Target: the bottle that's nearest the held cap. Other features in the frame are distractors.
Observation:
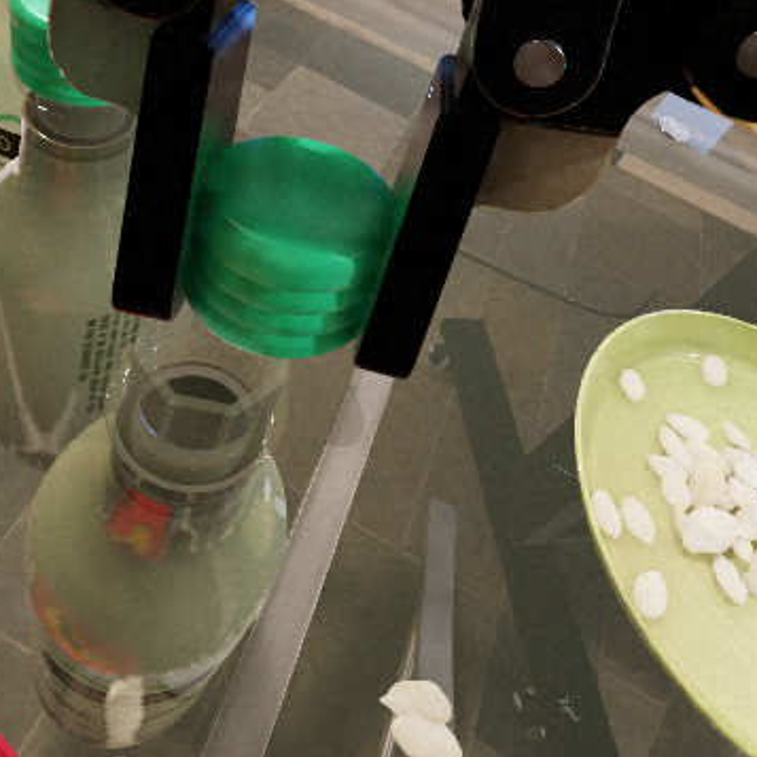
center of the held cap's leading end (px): (279, 286)
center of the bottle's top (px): (217, 340)
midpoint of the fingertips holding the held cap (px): (278, 295)
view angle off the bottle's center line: 31.6°
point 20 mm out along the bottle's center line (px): (246, 243)
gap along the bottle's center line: 2.7 mm
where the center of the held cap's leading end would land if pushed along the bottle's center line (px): (275, 297)
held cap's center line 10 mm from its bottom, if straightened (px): (296, 240)
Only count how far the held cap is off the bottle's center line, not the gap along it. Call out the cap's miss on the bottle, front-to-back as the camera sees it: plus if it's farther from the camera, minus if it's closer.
+9.0 mm
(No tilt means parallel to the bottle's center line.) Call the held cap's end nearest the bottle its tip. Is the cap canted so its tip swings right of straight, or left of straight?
Right
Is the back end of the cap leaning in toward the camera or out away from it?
away
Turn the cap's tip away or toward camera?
away
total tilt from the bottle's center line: 10.1°
